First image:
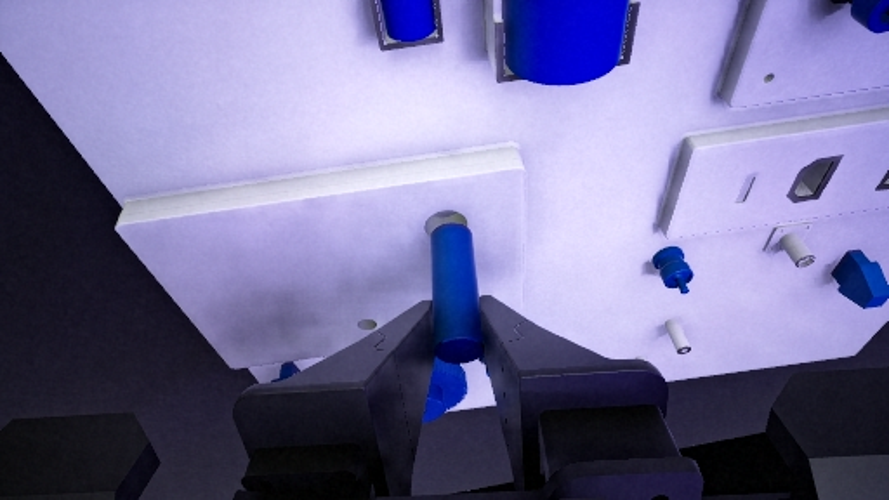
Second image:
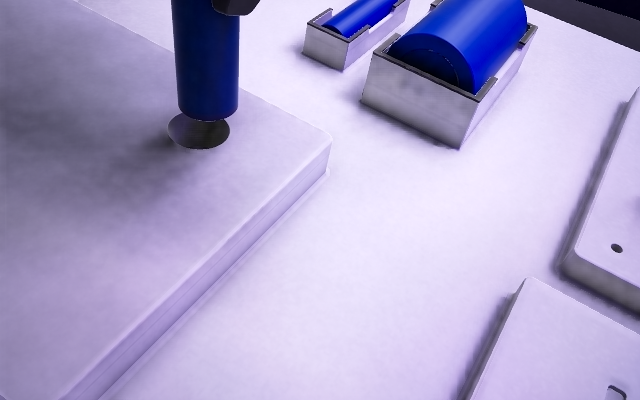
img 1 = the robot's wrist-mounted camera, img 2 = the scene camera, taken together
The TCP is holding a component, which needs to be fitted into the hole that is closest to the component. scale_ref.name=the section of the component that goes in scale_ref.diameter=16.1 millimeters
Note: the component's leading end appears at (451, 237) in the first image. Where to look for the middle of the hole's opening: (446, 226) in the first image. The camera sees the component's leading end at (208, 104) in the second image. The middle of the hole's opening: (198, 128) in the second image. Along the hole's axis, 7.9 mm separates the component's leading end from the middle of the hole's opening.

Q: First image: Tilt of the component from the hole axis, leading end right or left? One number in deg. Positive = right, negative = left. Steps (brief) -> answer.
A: Leading end at (451, 237)
30 mm back along its center line: (455, 301)
If it were straight, that would be at (460, 300)
The difference has a component of 5.0 px left
At about 2.96 px/mm, that's 5.0 / 2.96 = 1.7 mm
Its back end leans asin(1.7 / 30) = 3° that way, so its leading end points right
Answer: 3

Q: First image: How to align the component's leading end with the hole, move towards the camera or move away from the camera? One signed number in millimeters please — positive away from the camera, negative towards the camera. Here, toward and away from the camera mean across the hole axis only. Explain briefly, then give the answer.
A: The first image: leading end at (451, 237), hole at (446, 226)
The second image: leading end at (208, 104), hole at (198, 128)
Let g be the gap along the axis, d the offset away from the first image's camera, and s the offset to the right in the first image
s ≈ 1.4 mm
In the first image it looks 4.1 mm out along the axis: 0.71 g + 0.7 d = 4.1
In the second image it looks 6.6 mm out along the axis: 0.77 g - 0.49 d - 0.41 s = 6.6
Solving: g = 7.9 mm, d = -2.2 mm
Answer: 2.2
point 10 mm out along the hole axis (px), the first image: (448, 245)
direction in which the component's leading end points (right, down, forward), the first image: [-0.04, -0.74, 0.67]
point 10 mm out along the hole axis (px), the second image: (199, 99)
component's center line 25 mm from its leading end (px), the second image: (206, 19)
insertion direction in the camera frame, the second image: [-0.16, 0.69, 0.71]
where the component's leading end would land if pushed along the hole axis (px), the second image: (207, 127)
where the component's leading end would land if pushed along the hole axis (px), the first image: (449, 222)

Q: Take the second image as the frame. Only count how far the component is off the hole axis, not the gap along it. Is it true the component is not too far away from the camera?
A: No

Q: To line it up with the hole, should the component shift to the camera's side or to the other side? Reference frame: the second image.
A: the camera's side
